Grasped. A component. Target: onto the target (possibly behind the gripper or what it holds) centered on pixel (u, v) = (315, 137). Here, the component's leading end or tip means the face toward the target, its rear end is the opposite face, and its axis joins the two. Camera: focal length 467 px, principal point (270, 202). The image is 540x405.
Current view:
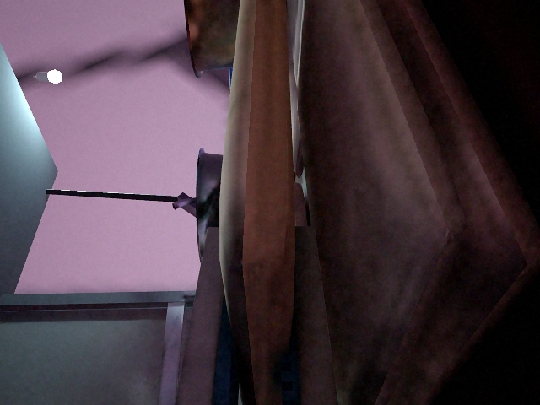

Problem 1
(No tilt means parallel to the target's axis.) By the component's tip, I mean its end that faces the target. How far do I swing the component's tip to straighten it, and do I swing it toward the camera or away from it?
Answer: 3°, away from the camera
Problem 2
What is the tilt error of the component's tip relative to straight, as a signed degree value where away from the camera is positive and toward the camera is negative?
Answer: -3°
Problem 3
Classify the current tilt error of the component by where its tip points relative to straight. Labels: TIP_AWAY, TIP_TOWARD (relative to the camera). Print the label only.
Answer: TIP_TOWARD
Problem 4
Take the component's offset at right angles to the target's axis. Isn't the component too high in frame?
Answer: No
